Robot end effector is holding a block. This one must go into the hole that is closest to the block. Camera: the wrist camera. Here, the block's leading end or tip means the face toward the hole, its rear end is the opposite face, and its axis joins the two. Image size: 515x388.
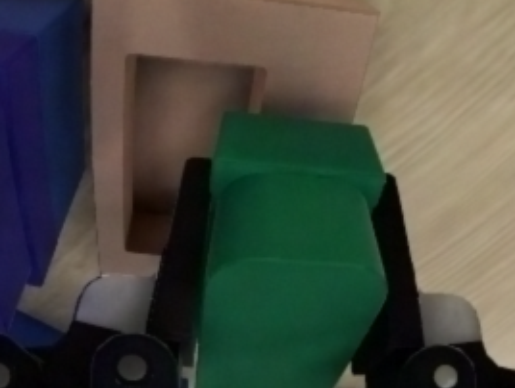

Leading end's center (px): (275, 226)
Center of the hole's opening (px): (185, 174)
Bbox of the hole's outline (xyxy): [124, 52, 267, 260]
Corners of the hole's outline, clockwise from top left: (125, 52), (267, 67), (233, 260), (124, 251)
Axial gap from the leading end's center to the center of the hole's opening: 0.0137 m
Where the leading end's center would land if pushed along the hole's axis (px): (269, 192)
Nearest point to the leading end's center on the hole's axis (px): (183, 208)
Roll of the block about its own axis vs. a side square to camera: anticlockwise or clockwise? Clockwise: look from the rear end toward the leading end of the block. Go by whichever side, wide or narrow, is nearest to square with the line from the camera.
Clockwise
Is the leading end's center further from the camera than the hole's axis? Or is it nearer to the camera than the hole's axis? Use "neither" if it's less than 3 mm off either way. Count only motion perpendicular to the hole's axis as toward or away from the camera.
Further
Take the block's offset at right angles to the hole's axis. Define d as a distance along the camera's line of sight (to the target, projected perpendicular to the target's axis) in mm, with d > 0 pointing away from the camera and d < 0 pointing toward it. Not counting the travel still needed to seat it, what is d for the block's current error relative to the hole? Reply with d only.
8.0
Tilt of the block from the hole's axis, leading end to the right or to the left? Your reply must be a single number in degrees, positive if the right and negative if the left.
7
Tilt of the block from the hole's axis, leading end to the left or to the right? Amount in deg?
7° right
